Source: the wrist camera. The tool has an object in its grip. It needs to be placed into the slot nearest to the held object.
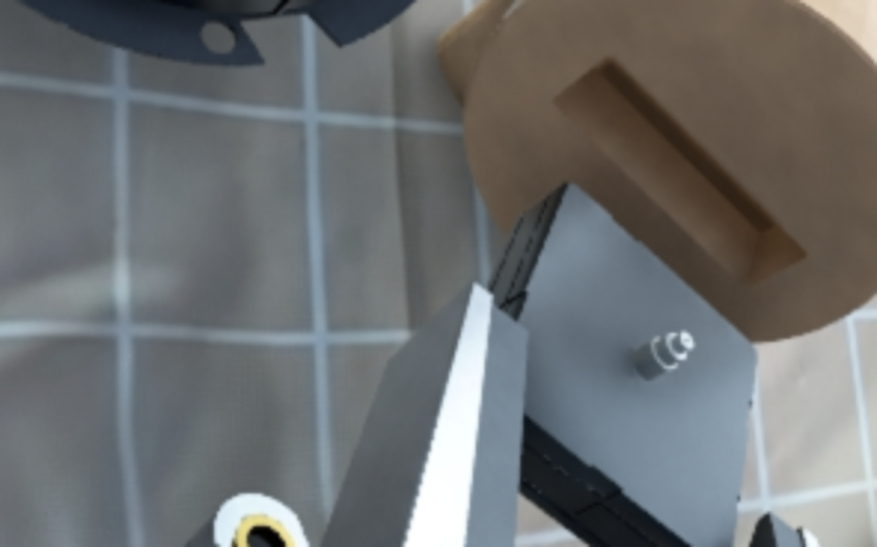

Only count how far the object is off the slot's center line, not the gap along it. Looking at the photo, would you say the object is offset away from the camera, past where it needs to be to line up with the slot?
Yes
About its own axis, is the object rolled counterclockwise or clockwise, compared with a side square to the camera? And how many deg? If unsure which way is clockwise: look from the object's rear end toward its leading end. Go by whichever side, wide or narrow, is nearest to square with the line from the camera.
34.0 degrees clockwise
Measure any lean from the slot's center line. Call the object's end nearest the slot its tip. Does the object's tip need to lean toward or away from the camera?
It needs to lean toward the camera.
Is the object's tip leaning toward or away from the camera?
It's leaning away from the camera.
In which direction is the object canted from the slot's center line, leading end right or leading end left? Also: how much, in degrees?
4.2 degrees left
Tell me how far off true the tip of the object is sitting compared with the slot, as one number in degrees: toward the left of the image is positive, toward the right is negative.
4.2°
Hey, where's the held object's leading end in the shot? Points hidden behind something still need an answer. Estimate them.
[642, 282]
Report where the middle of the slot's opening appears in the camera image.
[682, 179]
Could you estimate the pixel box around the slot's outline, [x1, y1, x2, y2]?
[550, 54, 809, 289]
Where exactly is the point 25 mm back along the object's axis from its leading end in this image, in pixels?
[619, 370]
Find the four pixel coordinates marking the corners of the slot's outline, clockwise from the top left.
[550, 100], [609, 54], [809, 255], [745, 289]
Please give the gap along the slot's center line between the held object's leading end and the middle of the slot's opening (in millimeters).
14.4
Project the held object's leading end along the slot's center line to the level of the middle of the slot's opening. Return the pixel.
[660, 236]
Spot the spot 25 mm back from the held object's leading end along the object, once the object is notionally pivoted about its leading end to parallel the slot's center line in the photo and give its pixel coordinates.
[607, 372]
